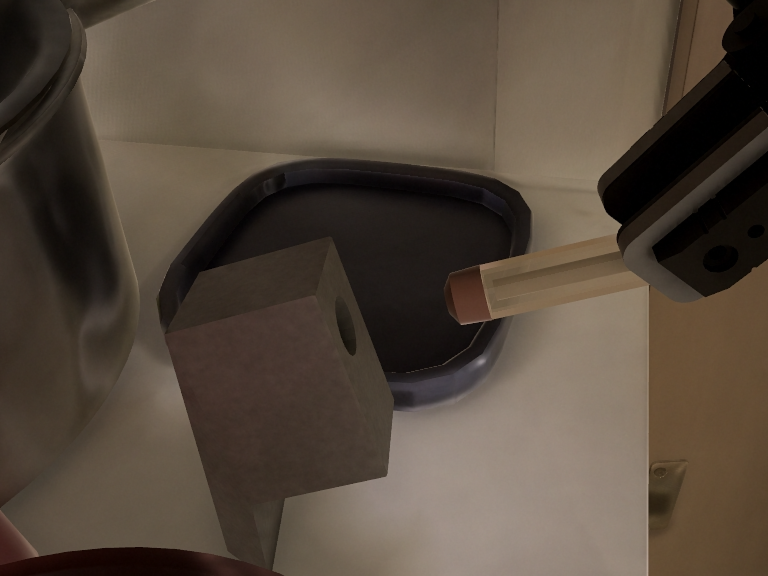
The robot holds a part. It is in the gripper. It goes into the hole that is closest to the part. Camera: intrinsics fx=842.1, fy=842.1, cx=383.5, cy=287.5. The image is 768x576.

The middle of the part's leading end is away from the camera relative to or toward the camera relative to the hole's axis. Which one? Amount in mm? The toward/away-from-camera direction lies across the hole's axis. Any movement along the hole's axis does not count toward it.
Toward, 3.2 mm
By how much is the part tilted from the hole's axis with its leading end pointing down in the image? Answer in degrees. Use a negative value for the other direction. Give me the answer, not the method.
-1.5
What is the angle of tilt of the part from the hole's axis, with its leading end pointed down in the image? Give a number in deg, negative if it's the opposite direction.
-1.5
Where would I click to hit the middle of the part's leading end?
[447, 300]
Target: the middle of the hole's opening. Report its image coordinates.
[346, 325]
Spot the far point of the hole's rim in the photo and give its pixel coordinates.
[353, 323]
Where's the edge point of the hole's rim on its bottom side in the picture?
[353, 356]
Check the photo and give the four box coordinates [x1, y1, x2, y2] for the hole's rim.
[335, 295, 356, 355]
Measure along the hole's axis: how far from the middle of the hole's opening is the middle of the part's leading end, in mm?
25.0 mm
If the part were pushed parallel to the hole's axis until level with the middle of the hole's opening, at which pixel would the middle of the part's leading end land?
[342, 327]
